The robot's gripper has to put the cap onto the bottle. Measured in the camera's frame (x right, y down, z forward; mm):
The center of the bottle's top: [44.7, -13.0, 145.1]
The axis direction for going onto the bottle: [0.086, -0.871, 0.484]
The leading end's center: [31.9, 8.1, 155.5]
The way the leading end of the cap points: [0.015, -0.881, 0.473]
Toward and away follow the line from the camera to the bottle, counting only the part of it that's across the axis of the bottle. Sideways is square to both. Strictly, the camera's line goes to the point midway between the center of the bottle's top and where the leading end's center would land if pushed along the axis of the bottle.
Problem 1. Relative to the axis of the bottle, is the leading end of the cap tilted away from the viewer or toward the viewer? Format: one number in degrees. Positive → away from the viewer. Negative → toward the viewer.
-2
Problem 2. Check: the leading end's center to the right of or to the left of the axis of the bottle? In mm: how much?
15.9 mm left
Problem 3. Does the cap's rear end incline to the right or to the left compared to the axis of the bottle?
Right
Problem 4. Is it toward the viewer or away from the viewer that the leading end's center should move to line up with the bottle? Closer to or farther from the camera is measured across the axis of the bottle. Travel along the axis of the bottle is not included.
Toward
